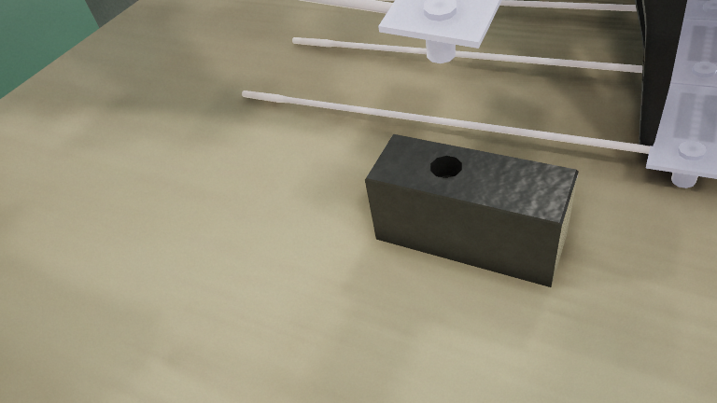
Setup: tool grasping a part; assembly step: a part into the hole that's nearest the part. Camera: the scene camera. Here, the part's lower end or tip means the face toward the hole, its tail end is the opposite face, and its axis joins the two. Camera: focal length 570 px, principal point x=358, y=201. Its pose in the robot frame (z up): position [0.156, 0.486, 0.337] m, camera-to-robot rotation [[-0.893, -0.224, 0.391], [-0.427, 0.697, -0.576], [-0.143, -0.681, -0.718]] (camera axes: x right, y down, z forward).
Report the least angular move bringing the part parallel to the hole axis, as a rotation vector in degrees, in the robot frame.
[5, 3, 0]
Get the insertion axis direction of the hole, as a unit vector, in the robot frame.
[0.00, 0.00, -1.00]
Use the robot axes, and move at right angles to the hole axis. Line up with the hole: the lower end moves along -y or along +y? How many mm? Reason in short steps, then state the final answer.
Move right ≈ 0.0 mm, along [-0.93, -0.36, 0.00]
Move farther from the camera ≈ 0.3 mm, along [0.36, -0.93, 0.00]
y: 0.0 × -0.36 + 0.3 × -0.93 = -0.3 mm
Final answer: -y, 0.3 mm
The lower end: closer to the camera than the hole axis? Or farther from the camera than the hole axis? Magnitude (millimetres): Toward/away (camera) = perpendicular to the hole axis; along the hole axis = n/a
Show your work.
Lower end at x=441, y=54, hole at x=446, y=166
Gap along the axis ≈ 33.2 mm
Pushed straight in, it lands at x=446, y=167
Its miss has a component of 0.9 px closer to the camera
Scale that way ≈ 2.72 px/mm
Offset = 0.9 / 2.72 = 0.3 mm
Final answer: Closer, 0.3 mm
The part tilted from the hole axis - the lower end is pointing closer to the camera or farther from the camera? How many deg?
Farther, 6°
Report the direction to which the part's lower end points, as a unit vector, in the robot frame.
[0.06, -0.09, -0.99]
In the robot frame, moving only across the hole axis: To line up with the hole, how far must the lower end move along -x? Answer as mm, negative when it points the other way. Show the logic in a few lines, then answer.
Move right ≈ 0.0 mm, along [-0.93, -0.36, 0.00]
Move farther from the camera ≈ 0.3 mm, along [0.36, -0.93, 0.00]
x: 0.0 × -0.93 + 0.3 × 0.36 = 0.1 mm
Final answer: -0.1
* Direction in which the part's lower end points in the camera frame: [0.13, 0.60, 0.79]
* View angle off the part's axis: 51°
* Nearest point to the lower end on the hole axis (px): x=440, y=53
